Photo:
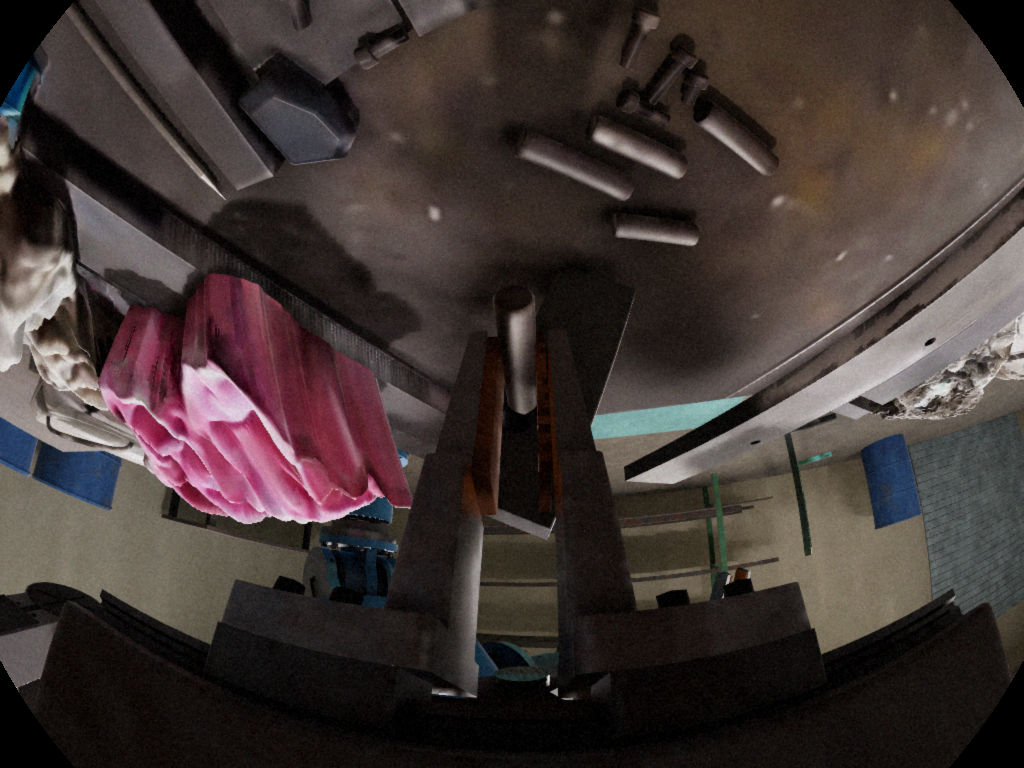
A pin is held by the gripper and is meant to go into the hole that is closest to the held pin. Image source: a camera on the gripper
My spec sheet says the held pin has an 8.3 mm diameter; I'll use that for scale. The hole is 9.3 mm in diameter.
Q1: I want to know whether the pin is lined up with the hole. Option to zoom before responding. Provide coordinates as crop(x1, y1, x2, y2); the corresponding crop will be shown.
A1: crop(470, 330, 580, 440)
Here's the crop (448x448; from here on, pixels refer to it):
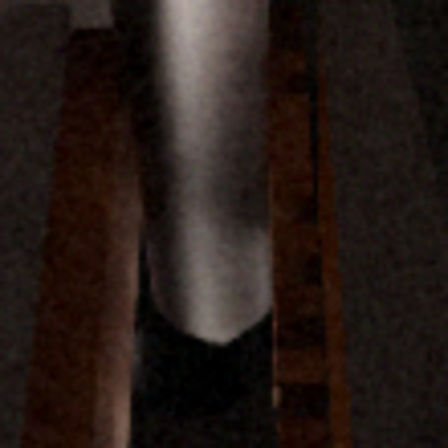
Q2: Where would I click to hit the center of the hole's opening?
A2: (194, 358)
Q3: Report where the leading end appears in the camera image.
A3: (218, 329)
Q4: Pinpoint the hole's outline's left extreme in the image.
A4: (129, 363)
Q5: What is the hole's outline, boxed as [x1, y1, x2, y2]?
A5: [129, 299, 258, 418]
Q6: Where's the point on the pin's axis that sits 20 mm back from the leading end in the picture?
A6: (203, 158)
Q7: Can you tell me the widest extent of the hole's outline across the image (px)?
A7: 129
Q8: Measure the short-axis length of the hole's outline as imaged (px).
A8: 118
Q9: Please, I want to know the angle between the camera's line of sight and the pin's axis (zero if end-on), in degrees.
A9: 31
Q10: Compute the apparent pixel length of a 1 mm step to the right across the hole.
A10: 13.8
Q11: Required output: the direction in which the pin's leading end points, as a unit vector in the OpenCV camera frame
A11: [0.07, 0.57, 0.82]
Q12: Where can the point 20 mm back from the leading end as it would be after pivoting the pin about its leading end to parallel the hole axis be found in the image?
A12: (210, 191)
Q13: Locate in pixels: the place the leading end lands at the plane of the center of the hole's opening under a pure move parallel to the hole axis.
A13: (220, 356)
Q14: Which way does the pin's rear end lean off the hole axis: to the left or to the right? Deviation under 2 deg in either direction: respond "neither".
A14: neither
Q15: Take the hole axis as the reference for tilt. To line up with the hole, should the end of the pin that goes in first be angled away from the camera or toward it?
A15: away
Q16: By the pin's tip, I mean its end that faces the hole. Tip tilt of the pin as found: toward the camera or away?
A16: As found, the tip is tilted 7° toward the camera.
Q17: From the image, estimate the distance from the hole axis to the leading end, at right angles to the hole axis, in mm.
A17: 2
